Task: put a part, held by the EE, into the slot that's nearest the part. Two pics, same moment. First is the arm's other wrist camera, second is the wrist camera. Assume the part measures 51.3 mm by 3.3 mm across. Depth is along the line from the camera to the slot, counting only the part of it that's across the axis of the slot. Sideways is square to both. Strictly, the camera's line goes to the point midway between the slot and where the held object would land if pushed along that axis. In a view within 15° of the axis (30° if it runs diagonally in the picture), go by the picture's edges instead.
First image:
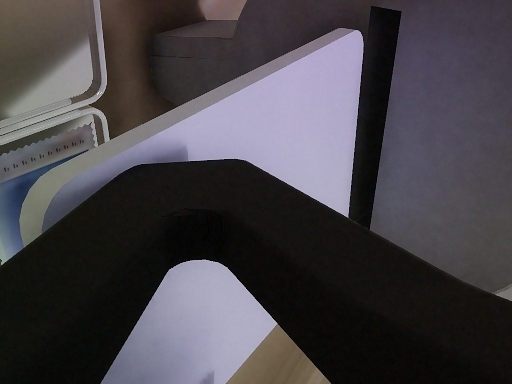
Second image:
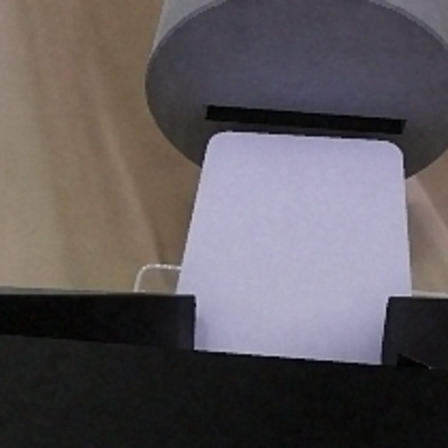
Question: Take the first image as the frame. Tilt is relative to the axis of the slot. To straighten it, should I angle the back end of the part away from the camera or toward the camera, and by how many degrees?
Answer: Away from the camera, 4.8 degrees
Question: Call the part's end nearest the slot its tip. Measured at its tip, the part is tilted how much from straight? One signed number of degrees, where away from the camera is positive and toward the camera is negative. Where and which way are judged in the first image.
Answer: +4.8°
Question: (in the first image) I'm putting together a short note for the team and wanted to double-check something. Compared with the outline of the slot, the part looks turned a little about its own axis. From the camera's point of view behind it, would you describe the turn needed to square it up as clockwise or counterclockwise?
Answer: Clockwise
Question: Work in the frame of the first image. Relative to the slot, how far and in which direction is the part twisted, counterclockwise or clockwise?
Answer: It's twisted 1.6° counterclockwise.
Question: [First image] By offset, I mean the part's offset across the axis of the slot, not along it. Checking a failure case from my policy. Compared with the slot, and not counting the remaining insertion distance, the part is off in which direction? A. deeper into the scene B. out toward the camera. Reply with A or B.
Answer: A
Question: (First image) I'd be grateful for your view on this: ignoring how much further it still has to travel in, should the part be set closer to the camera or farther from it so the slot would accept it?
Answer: closer
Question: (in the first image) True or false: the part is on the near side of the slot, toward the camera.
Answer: False
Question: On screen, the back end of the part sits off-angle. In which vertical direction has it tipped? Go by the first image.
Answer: Down
